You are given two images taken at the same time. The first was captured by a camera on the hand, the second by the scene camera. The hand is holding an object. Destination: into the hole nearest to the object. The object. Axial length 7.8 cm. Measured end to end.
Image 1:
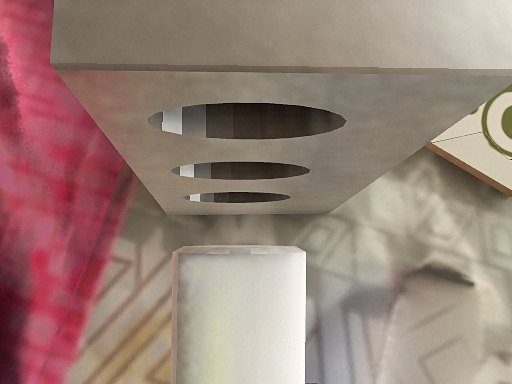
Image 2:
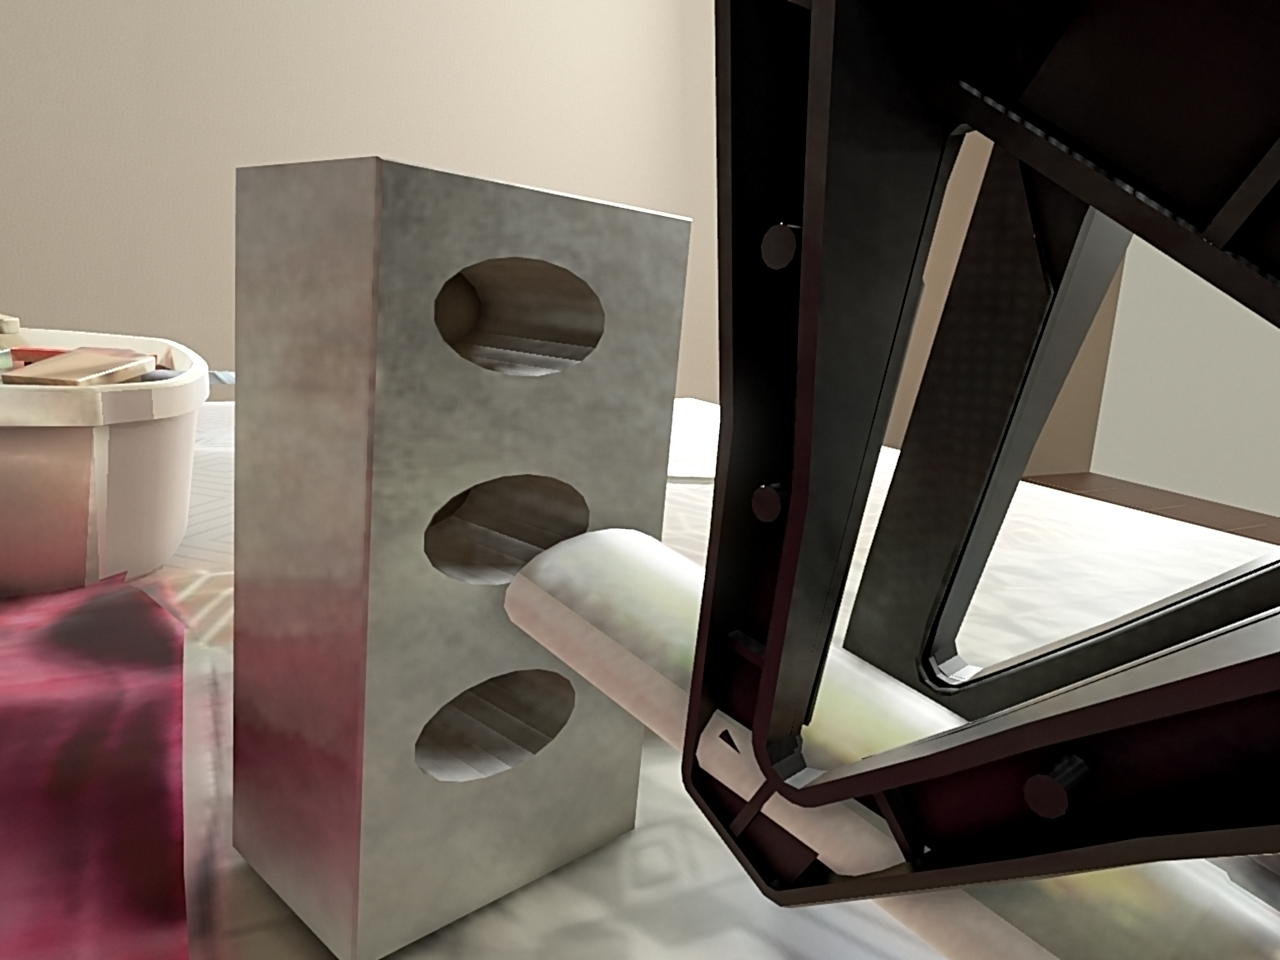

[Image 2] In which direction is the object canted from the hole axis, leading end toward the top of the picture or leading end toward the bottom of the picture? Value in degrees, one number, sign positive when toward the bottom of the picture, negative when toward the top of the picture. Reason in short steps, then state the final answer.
Leading end at [584, 576]
50 mm back along its center line: [977, 837]
If it were straight, that would be at [1008, 737]
The difference has a component of 107.6 px toward the bottom of the picture
At about 12.48 px/mm, that's 107.6 / 12.48 = 8.6 mm
Its tail end leans asin(8.6 / 50) = 10° that way, so its leading end points toward the top of the picture
Answer: -10
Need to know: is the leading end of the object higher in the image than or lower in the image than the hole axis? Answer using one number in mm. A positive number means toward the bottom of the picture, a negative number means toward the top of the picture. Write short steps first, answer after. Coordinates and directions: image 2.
Leading end at [584, 576], hole at [513, 529]
Gap along the axis ≈ 13.8 mm
Pushed straight in, it lands at [510, 548]
Its miss has a component of 18.5 px toward the bottom of the picture
Scale that way ≈ 7.96 px/mm
Offset = 18.5 / 7.96 = 2.3 mm
Answer: 2.3
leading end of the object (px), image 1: [240, 245]
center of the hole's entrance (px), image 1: [241, 171]
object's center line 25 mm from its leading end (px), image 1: [238, 378]
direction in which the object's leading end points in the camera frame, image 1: [0.01, -1.00, 0.02]
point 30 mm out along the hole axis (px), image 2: [694, 594]
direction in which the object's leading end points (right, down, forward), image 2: [-0.68, -0.36, 0.63]
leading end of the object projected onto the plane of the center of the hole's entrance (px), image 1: [239, 174]
